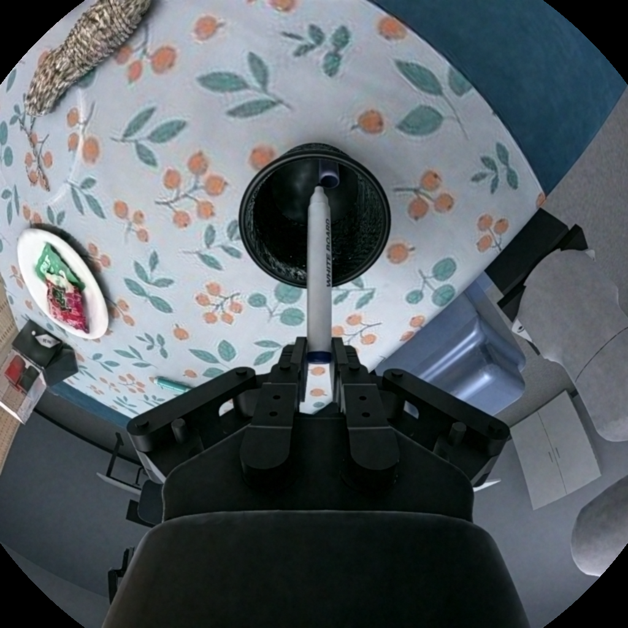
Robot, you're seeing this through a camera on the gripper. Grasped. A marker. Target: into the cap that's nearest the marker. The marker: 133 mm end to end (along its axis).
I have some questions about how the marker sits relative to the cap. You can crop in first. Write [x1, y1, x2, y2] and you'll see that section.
[280, 130, 380, 230]
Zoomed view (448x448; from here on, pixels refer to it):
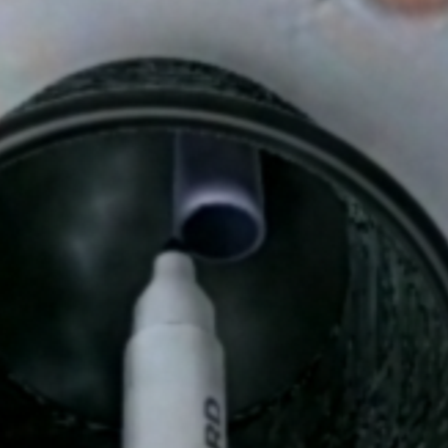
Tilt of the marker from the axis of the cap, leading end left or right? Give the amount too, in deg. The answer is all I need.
0.1 degrees left
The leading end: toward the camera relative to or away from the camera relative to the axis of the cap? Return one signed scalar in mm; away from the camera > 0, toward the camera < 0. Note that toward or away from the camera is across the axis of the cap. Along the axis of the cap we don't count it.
-4.2
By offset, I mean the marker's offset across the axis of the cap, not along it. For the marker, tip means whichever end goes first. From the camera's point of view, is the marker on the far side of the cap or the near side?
The near side
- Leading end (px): (173, 240)
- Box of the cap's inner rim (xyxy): [181, 206, 258, 258]
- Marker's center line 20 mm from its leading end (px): (174, 325)
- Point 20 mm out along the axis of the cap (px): (222, 315)
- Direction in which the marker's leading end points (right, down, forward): [0.01, -0.95, 0.31]
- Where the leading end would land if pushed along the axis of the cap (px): (173, 216)
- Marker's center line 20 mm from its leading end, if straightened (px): (173, 327)
